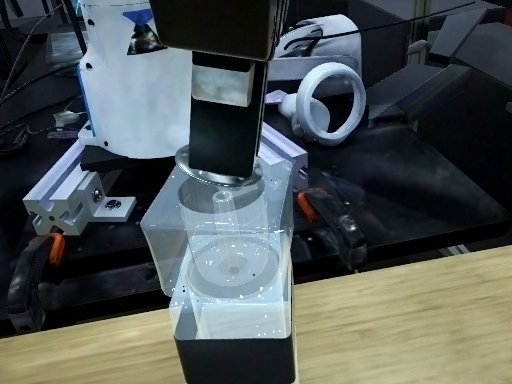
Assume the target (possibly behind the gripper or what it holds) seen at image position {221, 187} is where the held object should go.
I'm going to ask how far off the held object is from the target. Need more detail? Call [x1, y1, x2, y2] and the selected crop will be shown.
[30, 94, 320, 384]
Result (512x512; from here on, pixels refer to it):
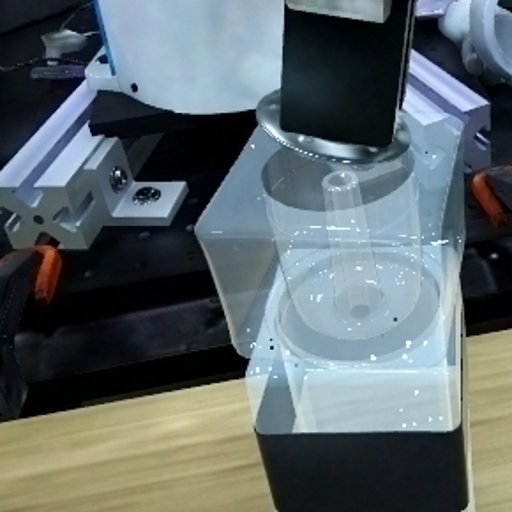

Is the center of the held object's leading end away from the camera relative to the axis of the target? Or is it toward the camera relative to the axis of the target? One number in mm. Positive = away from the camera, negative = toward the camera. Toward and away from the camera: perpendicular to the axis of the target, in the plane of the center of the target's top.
4

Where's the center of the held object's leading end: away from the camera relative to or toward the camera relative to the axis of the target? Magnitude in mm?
away, 4 mm

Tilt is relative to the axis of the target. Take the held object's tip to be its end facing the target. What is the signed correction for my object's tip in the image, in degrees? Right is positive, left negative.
18°

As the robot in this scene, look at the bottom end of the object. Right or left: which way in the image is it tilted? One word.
left
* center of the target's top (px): (337, 165)
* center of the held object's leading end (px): (334, 125)
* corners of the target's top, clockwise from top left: (264, 109), (463, 110), (436, 239), (187, 231)
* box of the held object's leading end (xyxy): [255, 88, 410, 167]
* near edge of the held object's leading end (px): (340, 166)
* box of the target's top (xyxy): [187, 109, 463, 239]
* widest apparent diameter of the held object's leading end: 158 px
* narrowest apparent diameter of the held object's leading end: 72 px
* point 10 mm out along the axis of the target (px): (331, 122)
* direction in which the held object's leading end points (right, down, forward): [-0.23, 0.84, 0.49]
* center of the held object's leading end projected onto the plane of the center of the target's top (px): (339, 154)
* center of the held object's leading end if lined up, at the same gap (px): (333, 135)
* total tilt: 18 degrees
